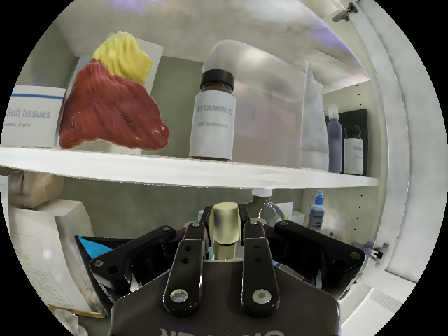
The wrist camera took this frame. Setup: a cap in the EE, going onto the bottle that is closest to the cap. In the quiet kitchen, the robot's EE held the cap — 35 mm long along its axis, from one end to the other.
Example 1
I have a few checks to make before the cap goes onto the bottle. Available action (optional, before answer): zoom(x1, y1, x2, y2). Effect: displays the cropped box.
zoom(180, 170, 280, 270)
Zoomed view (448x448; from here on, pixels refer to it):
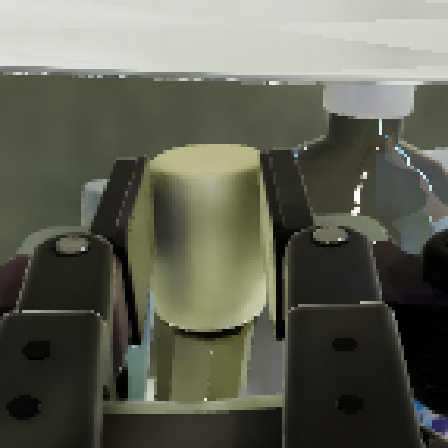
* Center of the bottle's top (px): [207, 320]
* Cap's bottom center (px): [210, 305]
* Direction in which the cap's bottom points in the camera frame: [0.04, 1.00, 0.04]
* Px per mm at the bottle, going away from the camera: 2.1
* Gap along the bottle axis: 2.8 mm
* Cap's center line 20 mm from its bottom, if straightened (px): [218, 223]

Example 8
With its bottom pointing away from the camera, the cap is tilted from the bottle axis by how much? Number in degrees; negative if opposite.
2

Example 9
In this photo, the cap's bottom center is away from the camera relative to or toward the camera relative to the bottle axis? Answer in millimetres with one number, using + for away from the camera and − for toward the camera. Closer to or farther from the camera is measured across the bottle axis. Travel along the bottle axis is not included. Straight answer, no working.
2.0

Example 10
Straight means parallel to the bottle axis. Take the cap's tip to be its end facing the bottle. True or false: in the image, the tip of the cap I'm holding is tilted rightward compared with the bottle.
True
